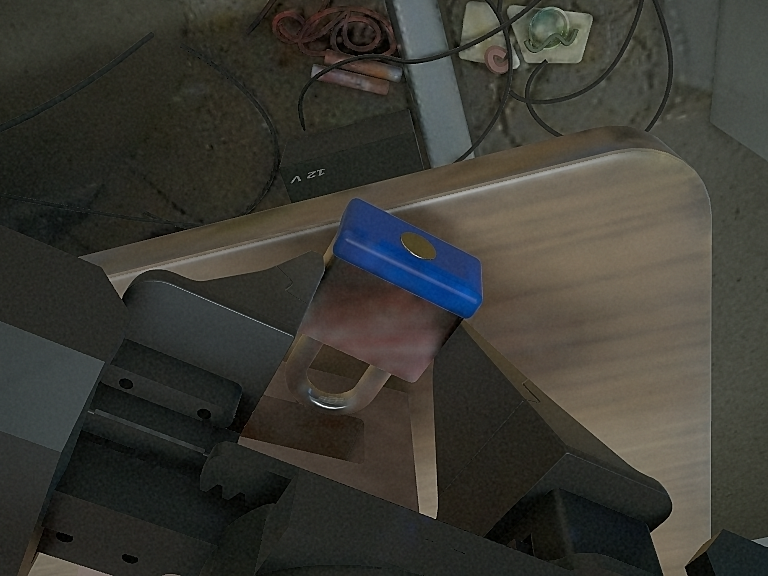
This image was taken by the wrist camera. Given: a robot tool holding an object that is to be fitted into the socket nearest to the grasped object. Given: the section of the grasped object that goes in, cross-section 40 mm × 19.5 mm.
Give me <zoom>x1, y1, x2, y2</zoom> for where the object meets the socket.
<zoom>180, 130, 570, 520</zoom>
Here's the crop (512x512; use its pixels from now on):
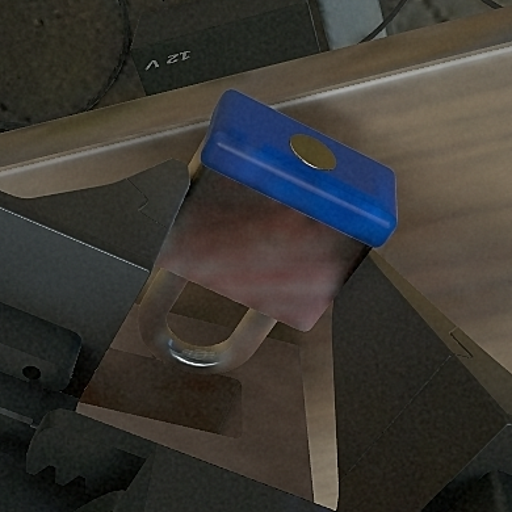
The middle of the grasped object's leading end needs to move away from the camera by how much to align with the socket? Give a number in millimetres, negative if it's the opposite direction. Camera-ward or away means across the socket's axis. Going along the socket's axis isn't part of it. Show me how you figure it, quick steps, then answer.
Leading end at x=174, y=363, socket at x=161, y=389
Gap along the axis ≈ 4.9 mm
Pushed straight in, it lands at x=168, y=378
Its miss has a component of 13.3 px away from the camera
Scale that way ≈ 2.71 px/mm
Offset = 13.3 / 2.71 = 4.9 mm
So: -4.9
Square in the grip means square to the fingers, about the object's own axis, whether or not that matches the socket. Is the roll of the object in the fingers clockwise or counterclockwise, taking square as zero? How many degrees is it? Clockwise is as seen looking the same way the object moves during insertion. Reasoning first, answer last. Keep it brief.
Across its leading end, its midline runs from x=150, y=353 to x=197, y=373
Square in the fingers, that would run from x=150, y=354 to x=197, y=373
So it's rolled about 2° clockwise
So: 2° clockwise
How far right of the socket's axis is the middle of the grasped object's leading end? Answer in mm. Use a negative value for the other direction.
0.7
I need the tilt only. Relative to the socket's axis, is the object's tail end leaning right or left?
Right
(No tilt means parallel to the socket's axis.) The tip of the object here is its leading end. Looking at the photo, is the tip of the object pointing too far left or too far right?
It's pointing too far left.
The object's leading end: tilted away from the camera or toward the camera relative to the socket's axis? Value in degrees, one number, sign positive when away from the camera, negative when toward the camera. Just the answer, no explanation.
5
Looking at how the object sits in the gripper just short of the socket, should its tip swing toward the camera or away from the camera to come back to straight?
Its tip should swing 5° toward the camera.
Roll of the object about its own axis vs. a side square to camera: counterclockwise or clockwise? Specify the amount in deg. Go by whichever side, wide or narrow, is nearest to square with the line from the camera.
14° counterclockwise
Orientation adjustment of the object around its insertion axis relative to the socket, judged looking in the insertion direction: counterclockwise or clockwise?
counterclockwise
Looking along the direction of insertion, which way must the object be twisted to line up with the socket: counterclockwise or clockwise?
counterclockwise
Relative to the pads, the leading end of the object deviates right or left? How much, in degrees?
0°
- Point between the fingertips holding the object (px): x=272, y=219
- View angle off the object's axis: 46°
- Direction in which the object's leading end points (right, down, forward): [-0.46, 0.71, 0.54]
